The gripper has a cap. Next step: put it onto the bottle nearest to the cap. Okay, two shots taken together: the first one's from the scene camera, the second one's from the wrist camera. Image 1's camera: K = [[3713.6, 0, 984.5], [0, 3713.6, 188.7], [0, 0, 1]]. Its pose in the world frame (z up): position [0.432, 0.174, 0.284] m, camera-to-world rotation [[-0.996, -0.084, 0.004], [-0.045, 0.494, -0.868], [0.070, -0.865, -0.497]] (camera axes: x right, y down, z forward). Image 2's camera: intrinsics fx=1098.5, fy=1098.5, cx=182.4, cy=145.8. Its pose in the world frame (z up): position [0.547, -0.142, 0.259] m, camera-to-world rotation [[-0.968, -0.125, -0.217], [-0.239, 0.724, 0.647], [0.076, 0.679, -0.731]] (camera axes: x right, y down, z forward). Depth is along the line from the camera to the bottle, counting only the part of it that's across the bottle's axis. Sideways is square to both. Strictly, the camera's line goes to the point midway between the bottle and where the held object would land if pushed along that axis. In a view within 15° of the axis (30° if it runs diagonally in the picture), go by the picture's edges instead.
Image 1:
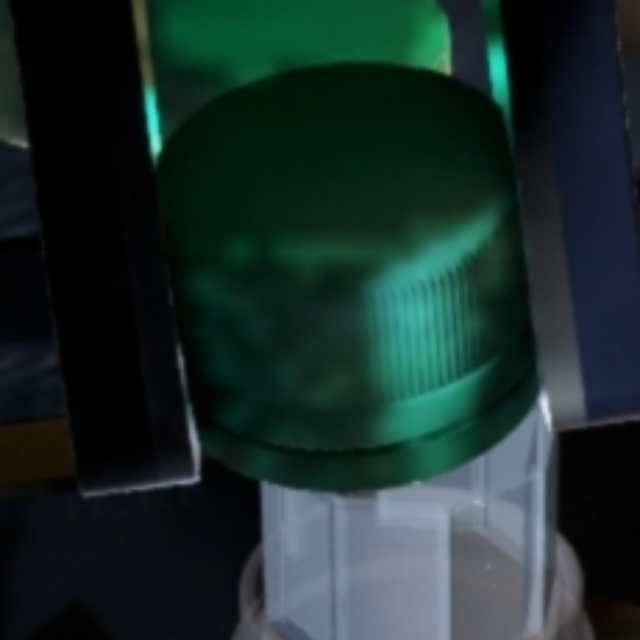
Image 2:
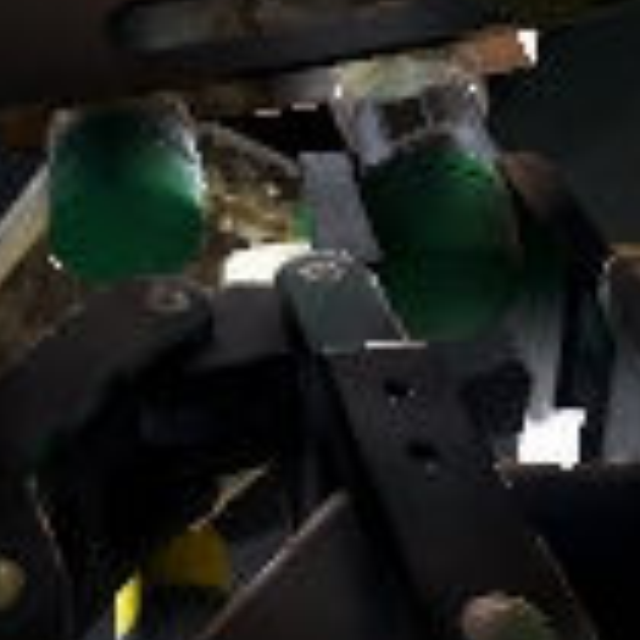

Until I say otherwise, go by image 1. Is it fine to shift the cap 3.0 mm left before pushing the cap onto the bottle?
Not yet. That move goes the wrong way. Swing the cap's back end 5 degrees right and 7 degrees farther from the camera, pivoting on its leading end. Shift the cap 3.0 mm right. Then guide it straight on.
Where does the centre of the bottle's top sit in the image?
(408, 432)
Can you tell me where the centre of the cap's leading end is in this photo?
(364, 371)
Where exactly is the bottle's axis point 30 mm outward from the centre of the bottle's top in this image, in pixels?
(405, 47)
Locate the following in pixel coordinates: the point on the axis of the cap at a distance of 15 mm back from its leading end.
(341, 195)
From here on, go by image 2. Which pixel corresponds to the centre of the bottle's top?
(433, 171)
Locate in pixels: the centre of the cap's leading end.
(422, 201)
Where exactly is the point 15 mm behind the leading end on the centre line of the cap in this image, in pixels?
(435, 284)
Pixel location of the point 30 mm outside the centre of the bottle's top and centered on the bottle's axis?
(487, 324)
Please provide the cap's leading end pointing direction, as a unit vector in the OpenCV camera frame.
[0.02, -0.76, 0.65]
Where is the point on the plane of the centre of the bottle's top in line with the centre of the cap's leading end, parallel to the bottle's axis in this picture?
(414, 175)
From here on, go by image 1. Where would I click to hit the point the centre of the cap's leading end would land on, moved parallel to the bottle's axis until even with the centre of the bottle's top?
(365, 440)
